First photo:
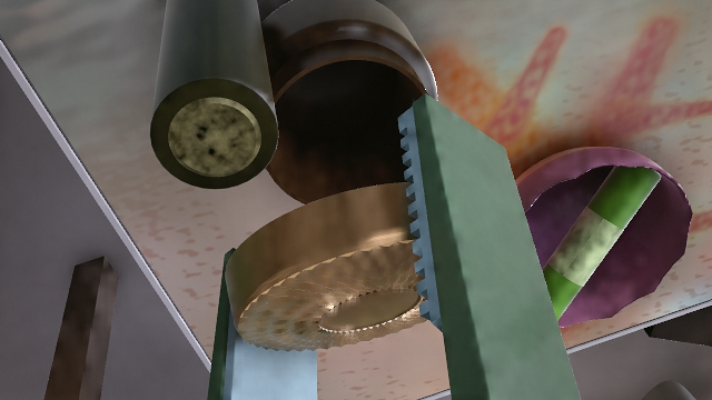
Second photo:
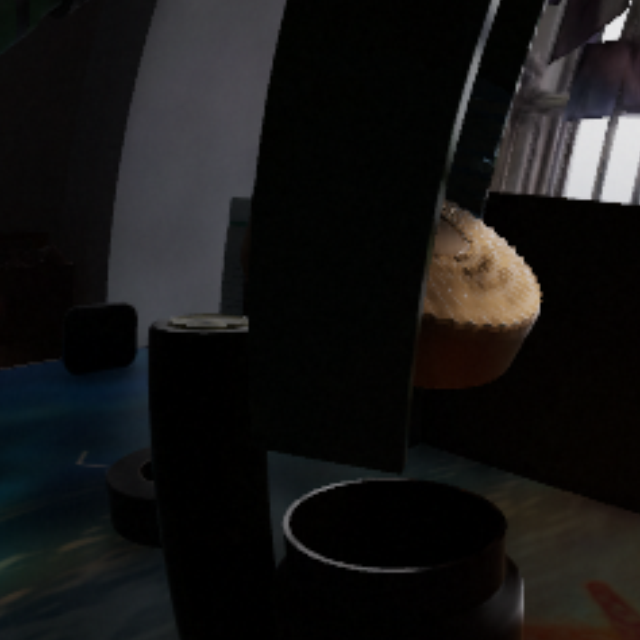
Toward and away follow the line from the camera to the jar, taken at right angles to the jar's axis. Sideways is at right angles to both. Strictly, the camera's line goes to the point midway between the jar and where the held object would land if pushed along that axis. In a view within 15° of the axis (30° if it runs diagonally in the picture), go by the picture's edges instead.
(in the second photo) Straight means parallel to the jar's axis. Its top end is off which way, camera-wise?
Toward the camera.

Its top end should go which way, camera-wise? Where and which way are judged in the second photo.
Away from the camera.

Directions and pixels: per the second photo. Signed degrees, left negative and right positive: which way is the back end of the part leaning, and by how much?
+18°

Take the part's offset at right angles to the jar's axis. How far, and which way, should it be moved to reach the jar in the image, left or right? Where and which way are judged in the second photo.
5 mm right

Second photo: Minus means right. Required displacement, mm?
-5 mm

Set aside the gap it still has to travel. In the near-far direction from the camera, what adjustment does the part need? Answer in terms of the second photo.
Move it farther from the camera.

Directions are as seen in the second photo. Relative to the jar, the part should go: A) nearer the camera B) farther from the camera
B

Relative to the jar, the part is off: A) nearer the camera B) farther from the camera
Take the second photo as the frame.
A
